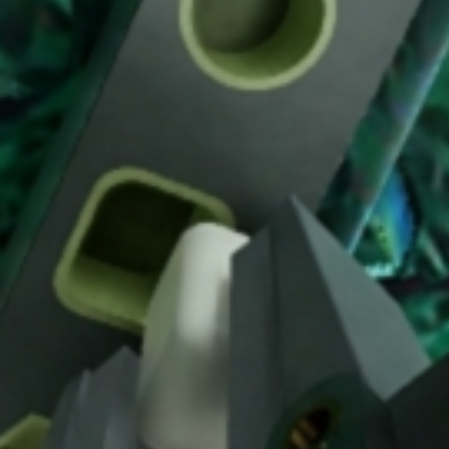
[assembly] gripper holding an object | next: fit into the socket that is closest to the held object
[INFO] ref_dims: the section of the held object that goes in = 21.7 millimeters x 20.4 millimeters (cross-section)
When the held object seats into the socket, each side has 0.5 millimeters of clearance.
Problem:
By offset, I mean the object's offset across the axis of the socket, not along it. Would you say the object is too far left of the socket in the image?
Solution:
No
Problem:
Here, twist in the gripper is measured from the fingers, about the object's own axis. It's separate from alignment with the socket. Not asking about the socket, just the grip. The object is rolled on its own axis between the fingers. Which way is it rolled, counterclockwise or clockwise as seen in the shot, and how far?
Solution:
Counterclockwise, 23°
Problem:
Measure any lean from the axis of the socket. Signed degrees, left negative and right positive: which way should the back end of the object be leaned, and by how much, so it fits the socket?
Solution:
+9°
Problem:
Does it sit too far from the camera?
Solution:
Yes.
